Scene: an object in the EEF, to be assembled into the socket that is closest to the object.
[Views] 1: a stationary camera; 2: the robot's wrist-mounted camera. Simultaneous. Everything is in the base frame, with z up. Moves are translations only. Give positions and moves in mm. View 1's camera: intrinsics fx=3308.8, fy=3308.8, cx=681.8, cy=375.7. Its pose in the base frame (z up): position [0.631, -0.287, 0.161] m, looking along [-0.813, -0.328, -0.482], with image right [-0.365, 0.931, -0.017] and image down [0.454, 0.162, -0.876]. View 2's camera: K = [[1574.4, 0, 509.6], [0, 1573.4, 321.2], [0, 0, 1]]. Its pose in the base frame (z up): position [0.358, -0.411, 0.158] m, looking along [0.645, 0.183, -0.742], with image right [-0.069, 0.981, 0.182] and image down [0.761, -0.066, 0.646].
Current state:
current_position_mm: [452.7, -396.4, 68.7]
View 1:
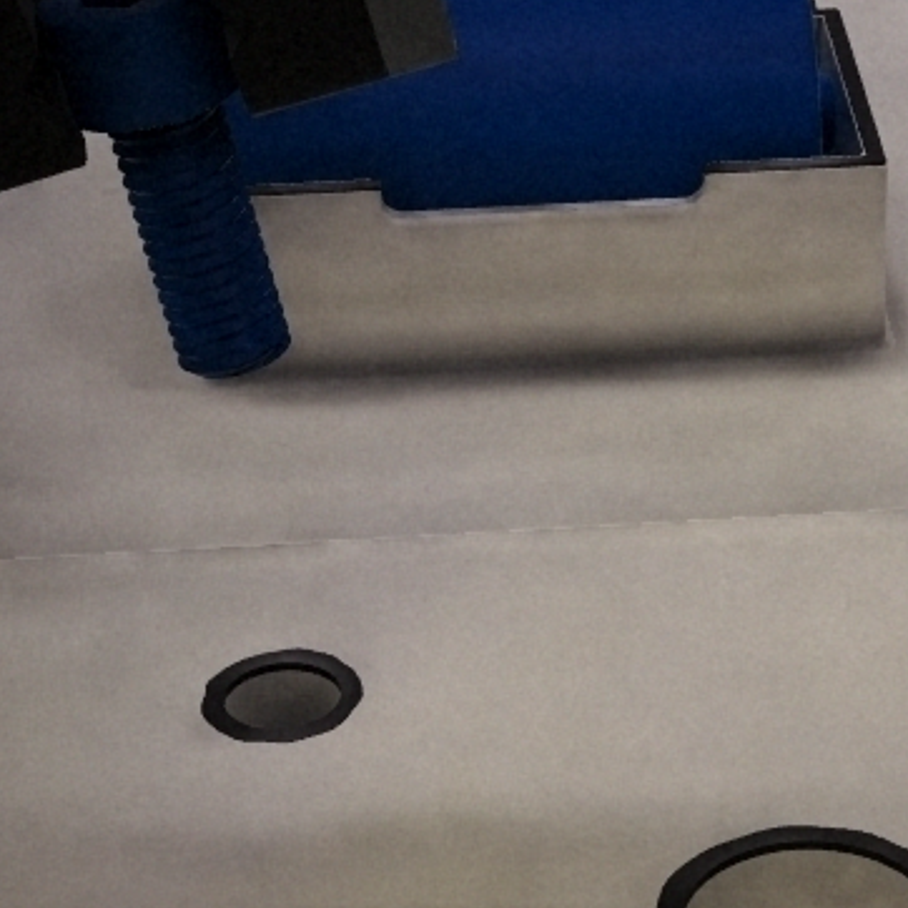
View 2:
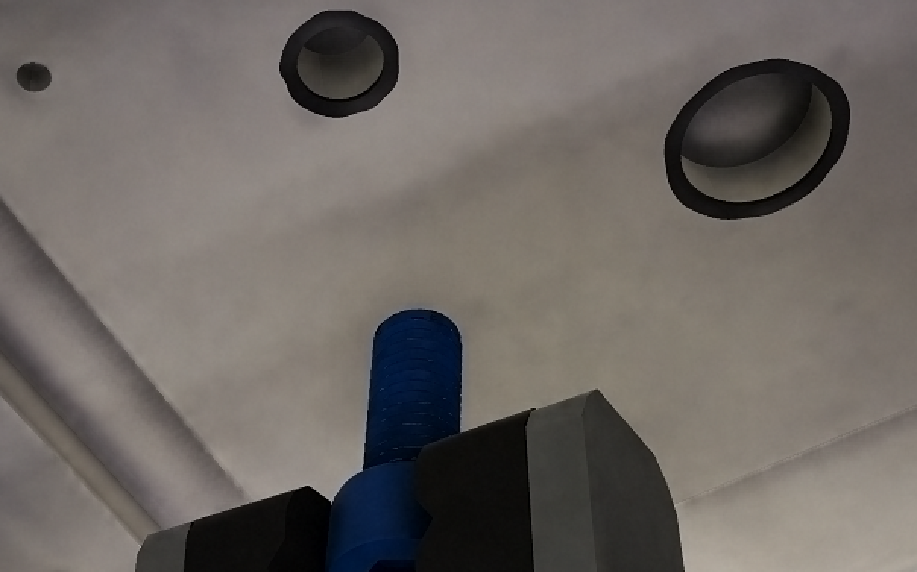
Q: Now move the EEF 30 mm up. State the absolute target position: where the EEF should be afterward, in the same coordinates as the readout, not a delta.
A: [452.7, -396.4, 98.7]
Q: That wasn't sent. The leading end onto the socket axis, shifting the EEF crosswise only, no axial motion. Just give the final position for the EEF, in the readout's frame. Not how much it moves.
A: [444.6, -399.9, 68.7]
